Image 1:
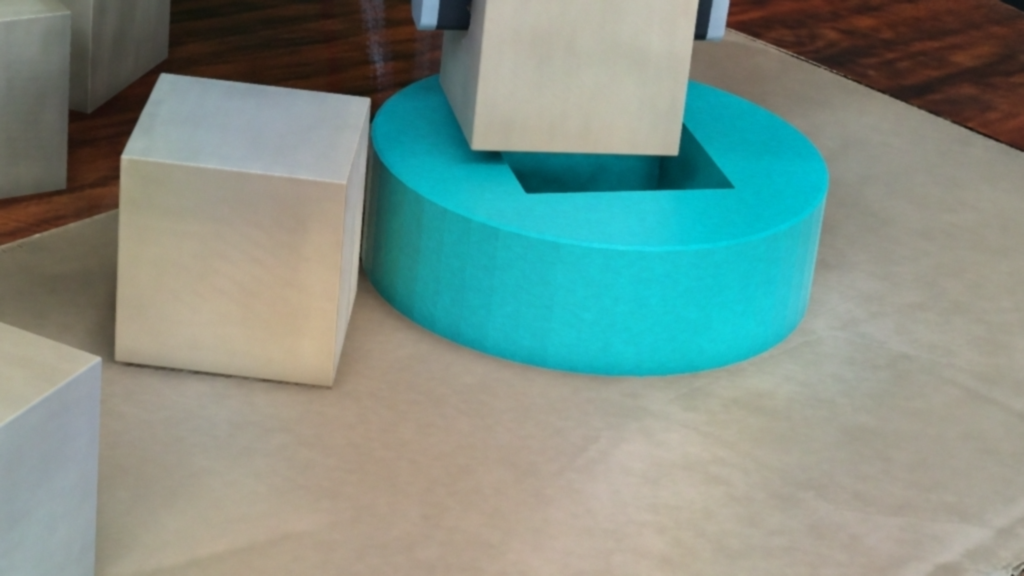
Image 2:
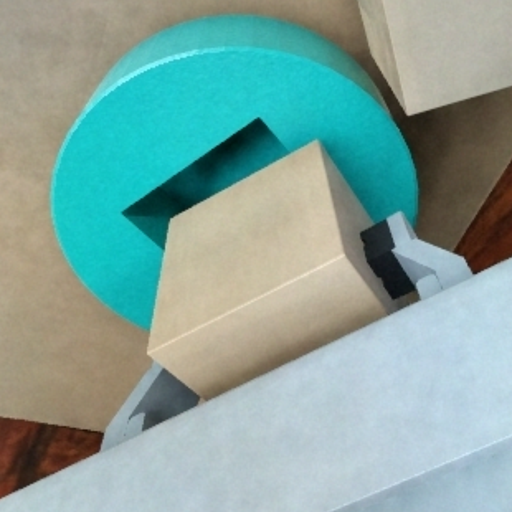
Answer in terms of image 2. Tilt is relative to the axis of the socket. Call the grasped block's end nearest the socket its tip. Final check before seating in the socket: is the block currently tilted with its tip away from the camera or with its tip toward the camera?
It is tilted with its tip 3° toward the camera.
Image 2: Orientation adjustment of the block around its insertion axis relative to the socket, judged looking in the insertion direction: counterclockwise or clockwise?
counterclockwise
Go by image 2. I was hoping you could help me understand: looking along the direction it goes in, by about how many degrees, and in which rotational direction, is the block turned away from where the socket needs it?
5° clockwise
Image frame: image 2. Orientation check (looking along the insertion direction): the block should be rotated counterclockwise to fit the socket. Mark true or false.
True
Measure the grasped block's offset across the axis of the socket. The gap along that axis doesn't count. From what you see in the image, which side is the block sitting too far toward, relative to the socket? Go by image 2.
The right
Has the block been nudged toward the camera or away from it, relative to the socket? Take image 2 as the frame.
Away from it
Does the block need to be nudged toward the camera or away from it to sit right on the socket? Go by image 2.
Toward it
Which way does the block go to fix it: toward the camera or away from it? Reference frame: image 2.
Toward the camera, 3 mm.
